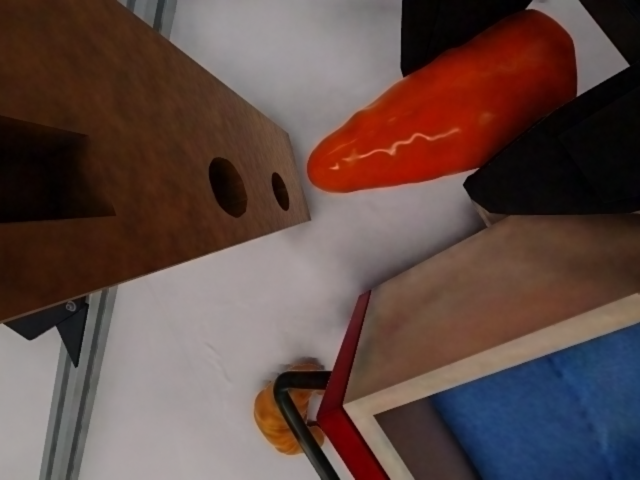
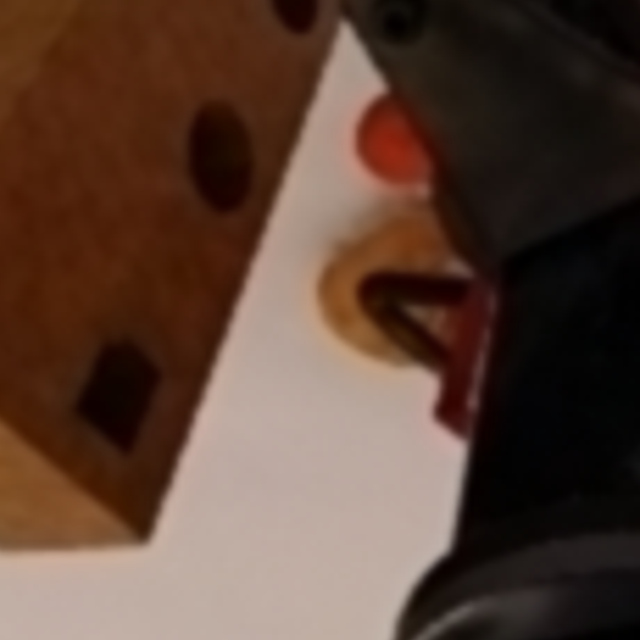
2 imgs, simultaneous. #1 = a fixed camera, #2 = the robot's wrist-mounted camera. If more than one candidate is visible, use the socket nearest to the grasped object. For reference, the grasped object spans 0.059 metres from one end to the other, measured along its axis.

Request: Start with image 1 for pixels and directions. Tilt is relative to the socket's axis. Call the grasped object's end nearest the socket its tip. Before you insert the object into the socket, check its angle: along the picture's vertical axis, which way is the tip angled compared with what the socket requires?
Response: Down
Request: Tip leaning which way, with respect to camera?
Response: Toward the camera.
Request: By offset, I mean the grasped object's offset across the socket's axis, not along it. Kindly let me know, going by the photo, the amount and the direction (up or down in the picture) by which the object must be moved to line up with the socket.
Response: Up, 4.0 mm
